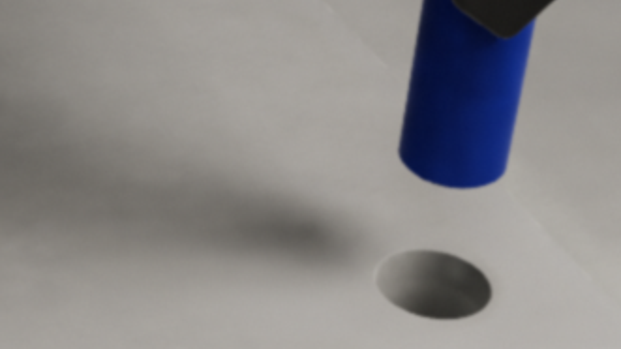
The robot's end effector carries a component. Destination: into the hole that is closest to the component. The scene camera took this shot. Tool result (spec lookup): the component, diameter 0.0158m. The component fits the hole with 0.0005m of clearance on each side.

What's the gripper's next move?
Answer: Shift the component 1 mm to the right and 5 mm nearer to the camera. Then slide it straight in.
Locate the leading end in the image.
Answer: [452, 159]
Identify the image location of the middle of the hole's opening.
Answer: [433, 283]
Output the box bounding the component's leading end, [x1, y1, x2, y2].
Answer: [397, 129, 506, 190]
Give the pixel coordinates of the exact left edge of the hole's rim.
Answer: [375, 271]
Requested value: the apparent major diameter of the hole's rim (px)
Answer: 117 px
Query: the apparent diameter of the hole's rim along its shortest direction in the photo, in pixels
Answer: 66 px
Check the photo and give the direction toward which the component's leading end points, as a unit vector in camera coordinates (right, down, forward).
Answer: [-0.13, 0.81, 0.58]
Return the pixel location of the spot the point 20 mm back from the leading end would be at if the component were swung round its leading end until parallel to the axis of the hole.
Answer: [476, 39]
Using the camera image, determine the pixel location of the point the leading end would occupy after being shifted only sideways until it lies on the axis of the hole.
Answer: [454, 179]
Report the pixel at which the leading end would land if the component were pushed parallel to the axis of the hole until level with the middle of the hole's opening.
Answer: [431, 262]
